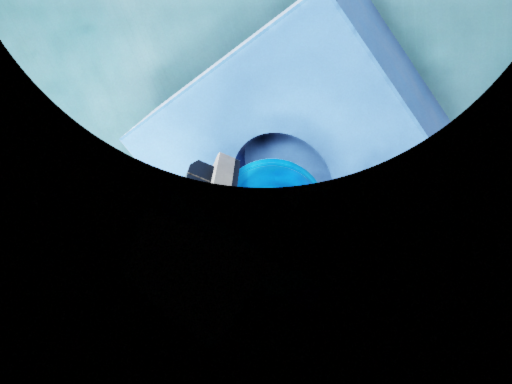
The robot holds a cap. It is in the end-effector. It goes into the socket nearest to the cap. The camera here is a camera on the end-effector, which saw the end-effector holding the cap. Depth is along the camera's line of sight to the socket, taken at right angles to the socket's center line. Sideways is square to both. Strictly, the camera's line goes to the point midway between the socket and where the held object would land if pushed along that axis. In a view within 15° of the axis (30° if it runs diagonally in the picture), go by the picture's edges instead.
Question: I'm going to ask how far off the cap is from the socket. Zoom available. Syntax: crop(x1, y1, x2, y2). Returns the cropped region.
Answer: crop(200, 110, 380, 290)
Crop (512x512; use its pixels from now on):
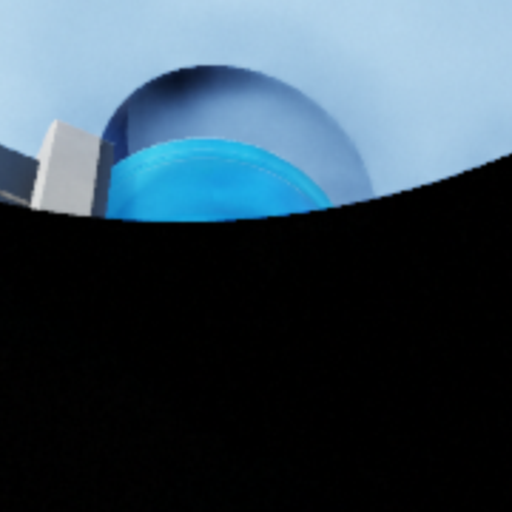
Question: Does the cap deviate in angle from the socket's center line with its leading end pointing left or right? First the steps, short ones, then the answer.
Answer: Leading end at [205, 267]
10 mm back along its center line: [205, 315]
If it were straight, that would be at [177, 316]
The difference has a component of 24.0 px right
At about 9.42 px/mm, that's 24.0 / 9.42 = 2.5 mm
Its rear end leans asin(2.5 / 10) = 14° that way, so its leading end points left
Answer: Left
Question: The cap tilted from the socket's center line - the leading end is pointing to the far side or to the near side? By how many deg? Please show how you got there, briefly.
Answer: Leading end at [205, 267]
10 mm back along its center line: [205, 315]
If it were straight, that would be at [177, 316]
The difference has a component of 13.0 px to the near side
At about 7.37 px/mm, that's 13.0 / 7.37 = 1.8 mm
Its rear end leans asin(1.8 / 10) = 10° that way, so its leading end points to the far side
Answer: Far side, 10°
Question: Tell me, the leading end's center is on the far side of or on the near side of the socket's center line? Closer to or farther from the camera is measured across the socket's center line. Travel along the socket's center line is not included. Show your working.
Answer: Leading end at [205, 267], socket at [232, 199]
Gap along the axis ≈ 10.4 mm
Pushed straight in, it lands at [232, 221]
Its miss has a component of 18.9 px to the far side
Scale that way ≈ 7.1 px/mm
Offset = 18.9 / 7.1 = 2.7 mm
Answer: Far side
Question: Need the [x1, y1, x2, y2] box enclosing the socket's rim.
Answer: [95, 65, 375, 323]
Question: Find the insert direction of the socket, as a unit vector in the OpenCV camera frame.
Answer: [0.32, -0.50, 0.80]
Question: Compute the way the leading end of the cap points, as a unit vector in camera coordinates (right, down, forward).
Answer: [0.02, -0.48, 0.88]
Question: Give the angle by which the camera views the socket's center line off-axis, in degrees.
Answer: 34°
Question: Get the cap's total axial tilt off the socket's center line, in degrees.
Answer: 18°
